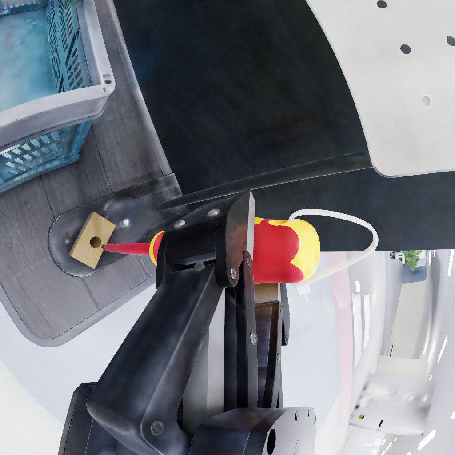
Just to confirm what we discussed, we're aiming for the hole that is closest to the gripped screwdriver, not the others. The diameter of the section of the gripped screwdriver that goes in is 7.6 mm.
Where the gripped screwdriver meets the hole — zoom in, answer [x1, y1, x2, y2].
[50, 200, 150, 300]
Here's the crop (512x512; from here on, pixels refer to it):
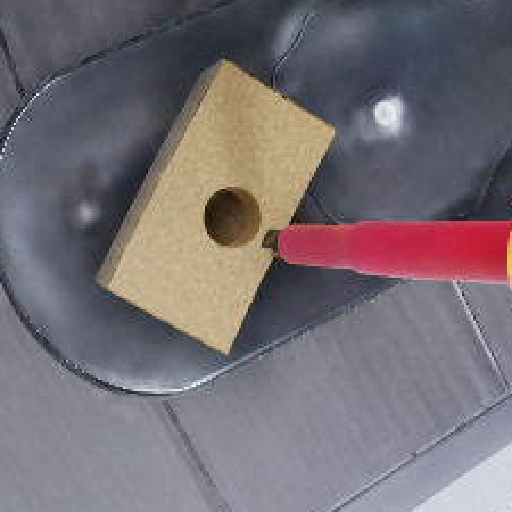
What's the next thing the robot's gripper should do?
Tilt the gripped screwdriver's back end 10.1° left, pivoting on its leading end. Shift the gripped screwdriver 0.59 cm left and 0.49 cm toward the top of the picture. Then guide it straight in.
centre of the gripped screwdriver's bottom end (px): (263, 242)
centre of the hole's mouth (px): (232, 217)
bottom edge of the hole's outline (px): (232, 248)
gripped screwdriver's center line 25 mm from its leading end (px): (313, 245)
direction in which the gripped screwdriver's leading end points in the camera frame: [-0.81, 0.05, 0.58]
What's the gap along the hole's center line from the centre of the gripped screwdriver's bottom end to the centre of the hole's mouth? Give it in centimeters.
Hard to tell from nearly end-on: about 0.00 to 1.80 cm. A side view would help.
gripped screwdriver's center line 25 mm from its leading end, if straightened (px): (291, 245)
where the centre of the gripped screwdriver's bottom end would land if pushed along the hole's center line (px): (258, 242)
